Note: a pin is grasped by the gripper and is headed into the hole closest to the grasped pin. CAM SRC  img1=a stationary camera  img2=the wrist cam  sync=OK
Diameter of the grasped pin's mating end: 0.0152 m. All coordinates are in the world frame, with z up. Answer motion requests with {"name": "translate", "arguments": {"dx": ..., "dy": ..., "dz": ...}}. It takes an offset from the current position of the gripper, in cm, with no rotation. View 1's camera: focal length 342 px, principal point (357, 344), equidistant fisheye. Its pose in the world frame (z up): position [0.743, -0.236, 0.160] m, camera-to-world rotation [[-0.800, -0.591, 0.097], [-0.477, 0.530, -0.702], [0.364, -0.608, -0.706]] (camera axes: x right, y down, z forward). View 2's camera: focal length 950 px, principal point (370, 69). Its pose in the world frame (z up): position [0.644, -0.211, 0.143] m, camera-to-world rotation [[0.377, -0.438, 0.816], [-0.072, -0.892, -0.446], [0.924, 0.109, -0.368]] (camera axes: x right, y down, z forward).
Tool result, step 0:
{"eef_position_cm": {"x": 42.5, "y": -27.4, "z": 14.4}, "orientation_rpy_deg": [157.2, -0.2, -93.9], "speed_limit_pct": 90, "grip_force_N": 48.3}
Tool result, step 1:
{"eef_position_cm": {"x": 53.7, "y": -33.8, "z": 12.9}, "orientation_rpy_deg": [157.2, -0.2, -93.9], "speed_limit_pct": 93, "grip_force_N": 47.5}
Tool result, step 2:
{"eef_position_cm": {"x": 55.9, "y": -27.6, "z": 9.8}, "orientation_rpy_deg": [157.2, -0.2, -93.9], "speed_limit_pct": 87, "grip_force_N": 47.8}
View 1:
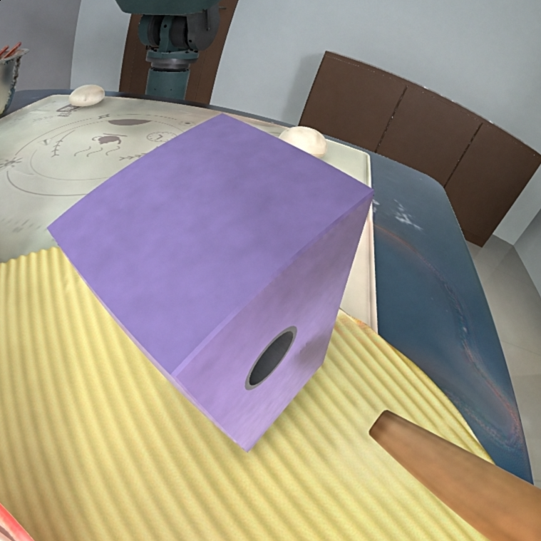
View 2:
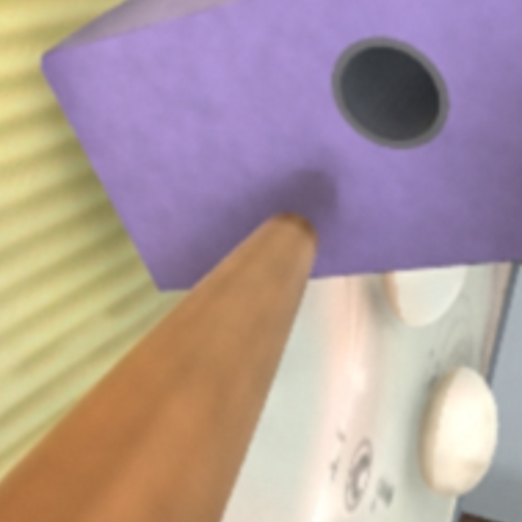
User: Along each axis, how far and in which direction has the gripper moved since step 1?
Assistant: {"x": 2.2, "y": 6.2, "z": -3.1}
